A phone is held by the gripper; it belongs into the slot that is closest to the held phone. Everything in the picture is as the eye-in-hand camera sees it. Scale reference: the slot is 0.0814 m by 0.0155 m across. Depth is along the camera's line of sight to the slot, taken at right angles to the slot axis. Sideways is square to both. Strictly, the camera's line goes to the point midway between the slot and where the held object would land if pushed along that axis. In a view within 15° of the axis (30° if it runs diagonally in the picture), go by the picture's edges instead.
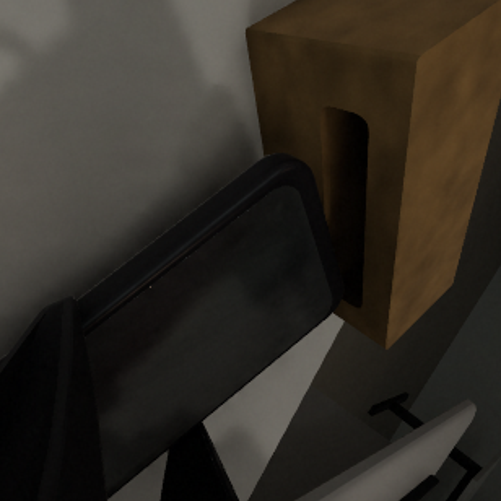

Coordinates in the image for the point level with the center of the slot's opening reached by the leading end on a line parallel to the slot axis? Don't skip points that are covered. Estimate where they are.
(338, 219)
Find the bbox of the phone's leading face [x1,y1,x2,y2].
[291, 149, 348, 292]
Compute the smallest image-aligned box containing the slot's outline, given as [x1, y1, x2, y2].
[319, 103, 369, 311]
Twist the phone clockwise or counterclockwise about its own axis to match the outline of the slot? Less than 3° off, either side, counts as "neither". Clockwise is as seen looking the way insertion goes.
neither
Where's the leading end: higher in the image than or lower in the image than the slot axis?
Higher
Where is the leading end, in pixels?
(324, 231)
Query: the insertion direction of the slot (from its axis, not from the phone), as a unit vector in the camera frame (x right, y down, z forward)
[0.78, -0.55, 0.30]
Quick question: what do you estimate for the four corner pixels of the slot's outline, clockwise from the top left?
(319, 103), (369, 117), (361, 311), (328, 290)
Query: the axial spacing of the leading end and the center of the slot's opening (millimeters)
7
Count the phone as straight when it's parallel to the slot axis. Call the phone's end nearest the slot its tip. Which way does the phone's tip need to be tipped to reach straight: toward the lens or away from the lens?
Away from the lens, by 12°.
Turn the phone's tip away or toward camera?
away
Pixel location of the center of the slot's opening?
(343, 223)
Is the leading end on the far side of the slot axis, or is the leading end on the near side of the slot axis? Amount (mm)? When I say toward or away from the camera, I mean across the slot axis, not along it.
1 mm to the far side
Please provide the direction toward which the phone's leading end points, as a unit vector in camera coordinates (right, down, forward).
[0.79, -0.61, 0.09]
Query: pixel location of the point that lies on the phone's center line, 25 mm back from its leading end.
(263, 279)
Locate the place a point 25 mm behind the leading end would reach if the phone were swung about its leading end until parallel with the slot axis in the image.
(267, 276)
